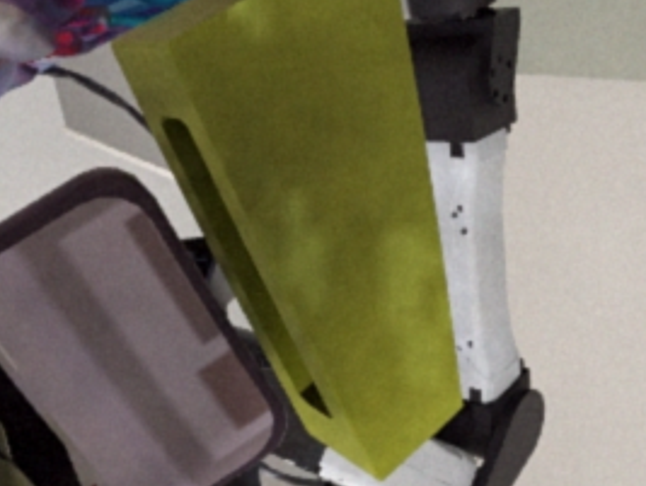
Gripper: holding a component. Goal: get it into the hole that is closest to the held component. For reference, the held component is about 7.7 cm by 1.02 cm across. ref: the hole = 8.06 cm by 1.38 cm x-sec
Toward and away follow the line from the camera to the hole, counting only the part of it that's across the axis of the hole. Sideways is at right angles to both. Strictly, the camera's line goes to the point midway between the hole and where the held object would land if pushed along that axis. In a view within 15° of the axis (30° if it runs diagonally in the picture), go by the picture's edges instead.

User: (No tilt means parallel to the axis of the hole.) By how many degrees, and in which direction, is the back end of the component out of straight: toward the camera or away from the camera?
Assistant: 10°, away from the camera
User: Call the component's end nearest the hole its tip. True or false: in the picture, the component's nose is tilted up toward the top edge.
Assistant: False
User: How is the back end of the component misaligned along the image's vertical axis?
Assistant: Tilted up
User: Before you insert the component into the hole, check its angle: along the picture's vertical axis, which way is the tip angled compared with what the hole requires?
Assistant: Down
